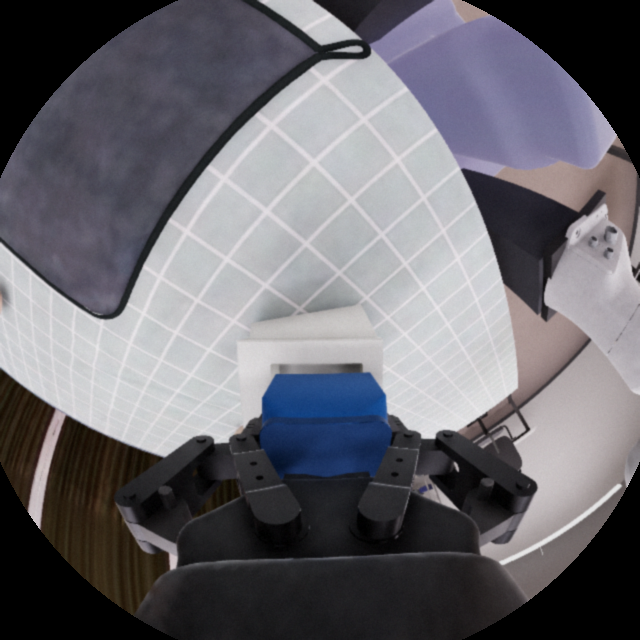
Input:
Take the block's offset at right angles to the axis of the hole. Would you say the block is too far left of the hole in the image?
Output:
No
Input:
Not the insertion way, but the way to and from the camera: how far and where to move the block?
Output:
1 mm closer to the camera
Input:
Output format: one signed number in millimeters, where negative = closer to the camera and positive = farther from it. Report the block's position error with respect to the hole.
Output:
1
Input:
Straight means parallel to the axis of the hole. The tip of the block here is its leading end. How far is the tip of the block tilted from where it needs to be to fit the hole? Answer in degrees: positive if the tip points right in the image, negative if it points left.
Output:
-6°
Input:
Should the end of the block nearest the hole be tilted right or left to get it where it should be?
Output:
right
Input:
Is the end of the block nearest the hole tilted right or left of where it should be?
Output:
left
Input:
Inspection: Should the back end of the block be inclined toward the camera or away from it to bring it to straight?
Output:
The back end should be inclined 4° toward the camera.
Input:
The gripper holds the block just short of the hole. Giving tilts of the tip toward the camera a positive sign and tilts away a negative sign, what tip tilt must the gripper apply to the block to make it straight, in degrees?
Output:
-4°
